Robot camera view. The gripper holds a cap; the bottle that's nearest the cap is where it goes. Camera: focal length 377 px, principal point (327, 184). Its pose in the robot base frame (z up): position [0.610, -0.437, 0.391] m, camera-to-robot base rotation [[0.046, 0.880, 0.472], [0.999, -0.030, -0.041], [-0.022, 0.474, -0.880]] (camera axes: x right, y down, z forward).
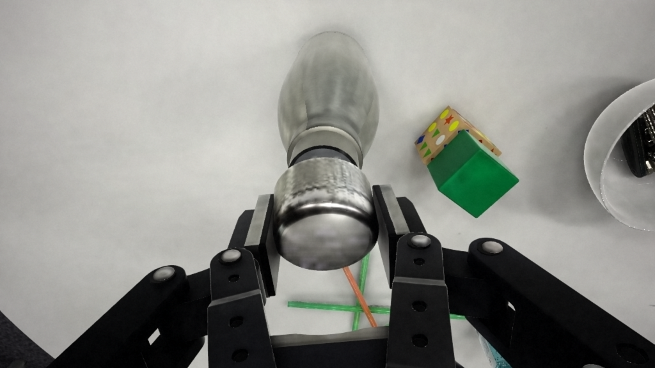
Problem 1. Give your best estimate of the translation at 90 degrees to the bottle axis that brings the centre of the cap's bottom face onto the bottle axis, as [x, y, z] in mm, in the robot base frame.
[0.0, 0.1, 0.0]
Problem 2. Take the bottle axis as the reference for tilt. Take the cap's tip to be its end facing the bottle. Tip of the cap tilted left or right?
Left
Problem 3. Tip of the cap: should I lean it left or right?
Right.
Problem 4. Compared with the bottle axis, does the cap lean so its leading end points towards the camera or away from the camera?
towards
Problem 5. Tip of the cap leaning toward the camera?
Yes
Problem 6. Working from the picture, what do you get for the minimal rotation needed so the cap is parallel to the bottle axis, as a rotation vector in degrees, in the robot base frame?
[4, -14, 0]
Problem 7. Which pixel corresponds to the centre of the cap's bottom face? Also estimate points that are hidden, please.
(322, 192)
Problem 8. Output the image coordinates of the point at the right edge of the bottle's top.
(360, 181)
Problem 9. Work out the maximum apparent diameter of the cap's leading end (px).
96 px
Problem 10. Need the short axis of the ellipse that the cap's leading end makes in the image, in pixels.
69 px
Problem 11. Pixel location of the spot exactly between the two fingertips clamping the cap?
(324, 210)
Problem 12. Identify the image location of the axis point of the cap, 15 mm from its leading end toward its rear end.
(324, 219)
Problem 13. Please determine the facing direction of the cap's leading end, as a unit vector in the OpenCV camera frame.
[-0.06, -0.67, 0.74]
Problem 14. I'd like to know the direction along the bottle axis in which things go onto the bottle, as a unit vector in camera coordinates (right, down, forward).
[0.02, -0.47, 0.88]
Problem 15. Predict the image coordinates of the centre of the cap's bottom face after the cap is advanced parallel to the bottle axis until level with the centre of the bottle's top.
(323, 179)
